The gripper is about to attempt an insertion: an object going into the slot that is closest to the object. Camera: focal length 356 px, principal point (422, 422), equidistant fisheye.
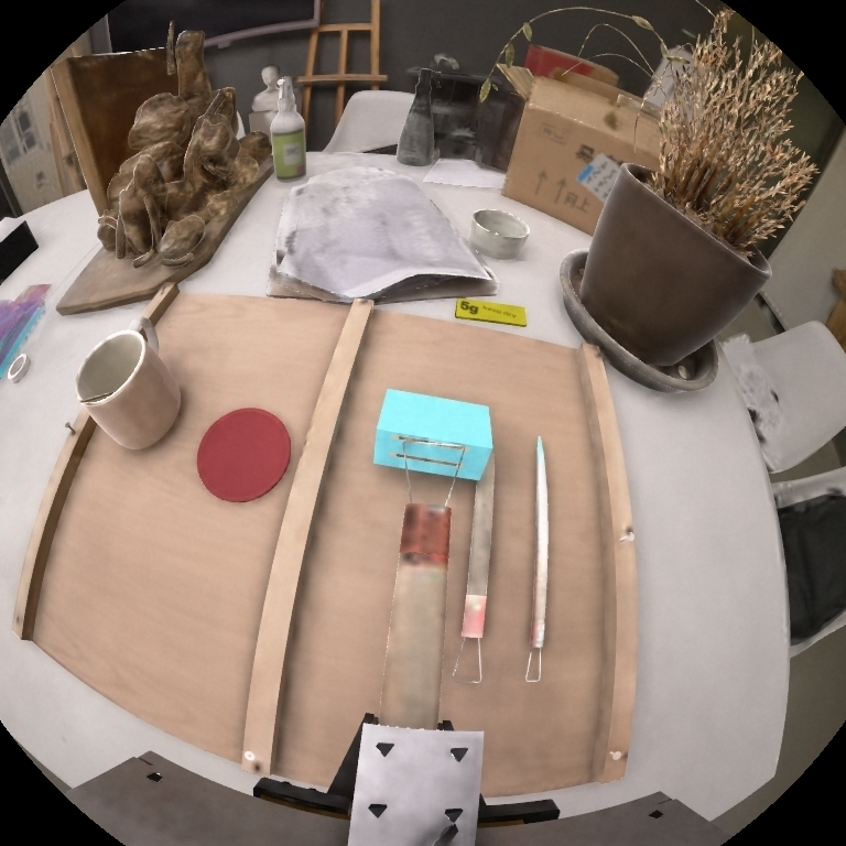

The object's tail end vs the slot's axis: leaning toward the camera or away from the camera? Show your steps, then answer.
If it were straight, the object would be seen about 43° from end-on
It's seen about 52° from end-on
Its tail end leans 52 - 43 = 9° away from the camera, so its leading end points toward the camera
Final answer: Away
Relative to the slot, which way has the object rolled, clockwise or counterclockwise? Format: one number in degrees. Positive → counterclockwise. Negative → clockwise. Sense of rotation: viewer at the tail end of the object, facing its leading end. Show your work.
Across its leading end, its midline runs from (404, 440) to (464, 445)
Matched to the slot, that would run from (404, 438) to (463, 447)
So it's rolled about 7° counterclockwise
Final answer: 7
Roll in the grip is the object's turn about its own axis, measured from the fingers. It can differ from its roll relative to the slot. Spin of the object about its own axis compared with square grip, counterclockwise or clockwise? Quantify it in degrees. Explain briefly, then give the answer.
Across its leading end, its midline runs from (404, 440) to (464, 445)
Square in the fingers, that would run from (404, 439) to (464, 446)
So it's rolled about 2° counterclockwise
Final answer: Counterclockwise, 2°
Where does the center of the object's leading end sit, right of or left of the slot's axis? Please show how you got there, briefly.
Leading end at (434, 443), slot at (430, 443)
Gap along the axis ≈ 0.2 mm
Pushed straight in, it lands at (434, 442)
Its miss has a component of 3.4 px right
Scale that way ≈ 1.5 px/mm
Offset = 3.4 / 1.5 = 2.3 mm
Final answer: Right
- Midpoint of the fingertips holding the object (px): (405, 739)
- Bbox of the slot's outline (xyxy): [398, 436, 462, 449]
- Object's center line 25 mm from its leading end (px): (431, 474)
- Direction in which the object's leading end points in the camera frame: [0.09, -0.75, 0.66]
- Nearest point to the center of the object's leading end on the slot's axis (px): (430, 443)
